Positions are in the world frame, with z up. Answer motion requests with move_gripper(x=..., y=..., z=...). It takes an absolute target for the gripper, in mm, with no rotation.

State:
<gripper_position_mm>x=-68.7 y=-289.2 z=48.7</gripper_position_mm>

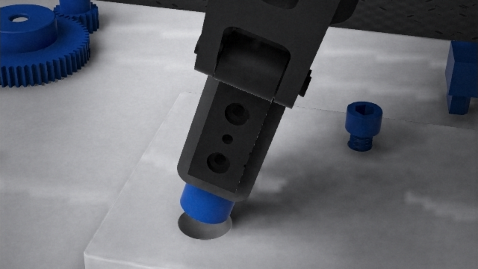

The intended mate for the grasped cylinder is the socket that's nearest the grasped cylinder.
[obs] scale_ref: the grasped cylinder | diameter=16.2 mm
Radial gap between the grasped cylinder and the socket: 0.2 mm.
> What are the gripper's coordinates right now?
x=-68.7 y=-289.2 z=48.7
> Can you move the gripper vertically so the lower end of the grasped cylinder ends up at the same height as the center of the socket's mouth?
move_gripper(x=-68.7, y=-289.2, z=42.5)
